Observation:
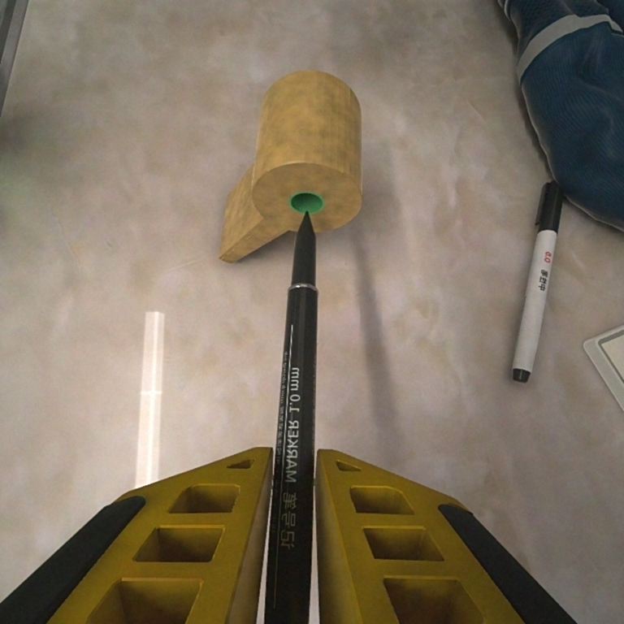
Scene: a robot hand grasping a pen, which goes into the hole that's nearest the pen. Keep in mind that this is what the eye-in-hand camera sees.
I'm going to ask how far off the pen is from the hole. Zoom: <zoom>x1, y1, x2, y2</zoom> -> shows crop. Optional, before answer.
<zoom>260, 160, 390, 290</zoom>
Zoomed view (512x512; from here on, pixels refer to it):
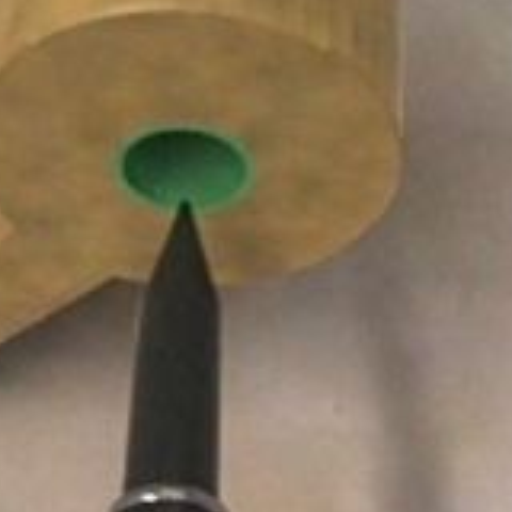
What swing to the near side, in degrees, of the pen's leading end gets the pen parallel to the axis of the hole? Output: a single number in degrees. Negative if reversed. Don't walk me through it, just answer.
12
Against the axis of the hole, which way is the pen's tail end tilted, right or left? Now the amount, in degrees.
0°
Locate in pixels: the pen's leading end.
(185, 198)
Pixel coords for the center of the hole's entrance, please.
(183, 170)
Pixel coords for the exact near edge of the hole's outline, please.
(185, 129)
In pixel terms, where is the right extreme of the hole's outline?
(246, 174)
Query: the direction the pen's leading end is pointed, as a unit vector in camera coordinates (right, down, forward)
[0.03, -0.86, 0.50]
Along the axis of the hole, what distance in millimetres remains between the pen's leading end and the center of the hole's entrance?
4.6 mm
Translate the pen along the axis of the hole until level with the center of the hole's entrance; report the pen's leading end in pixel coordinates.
(187, 161)
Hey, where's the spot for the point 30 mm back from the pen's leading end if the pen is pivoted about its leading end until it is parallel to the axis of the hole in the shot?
(172, 463)
